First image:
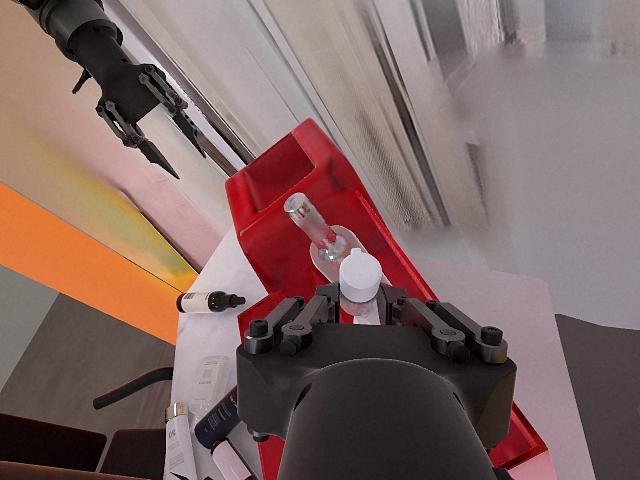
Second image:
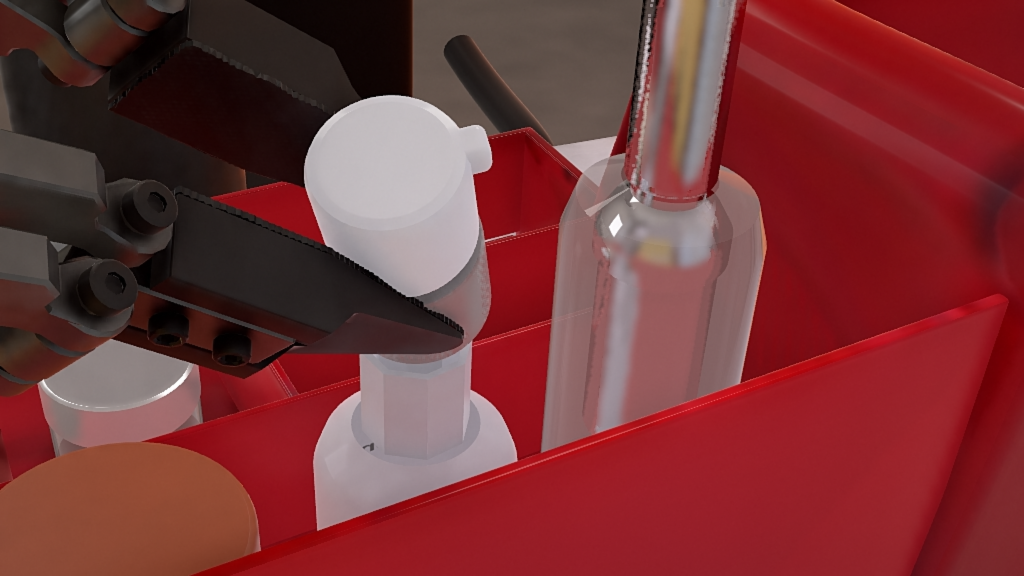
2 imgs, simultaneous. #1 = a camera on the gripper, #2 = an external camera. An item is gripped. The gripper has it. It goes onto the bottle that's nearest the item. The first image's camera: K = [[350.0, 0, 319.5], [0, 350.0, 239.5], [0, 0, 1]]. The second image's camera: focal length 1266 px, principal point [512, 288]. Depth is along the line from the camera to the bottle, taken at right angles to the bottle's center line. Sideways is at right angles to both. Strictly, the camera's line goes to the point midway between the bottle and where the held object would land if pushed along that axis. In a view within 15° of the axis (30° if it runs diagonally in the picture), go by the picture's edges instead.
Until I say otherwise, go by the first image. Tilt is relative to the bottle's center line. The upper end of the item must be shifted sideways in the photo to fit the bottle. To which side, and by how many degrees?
Left, 16°
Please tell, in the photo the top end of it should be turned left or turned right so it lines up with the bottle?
left
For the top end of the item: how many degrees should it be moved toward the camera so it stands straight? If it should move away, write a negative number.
-23°
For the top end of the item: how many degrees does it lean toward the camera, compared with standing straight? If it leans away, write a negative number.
+23°
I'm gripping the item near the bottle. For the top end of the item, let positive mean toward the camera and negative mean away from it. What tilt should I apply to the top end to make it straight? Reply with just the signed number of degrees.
-23
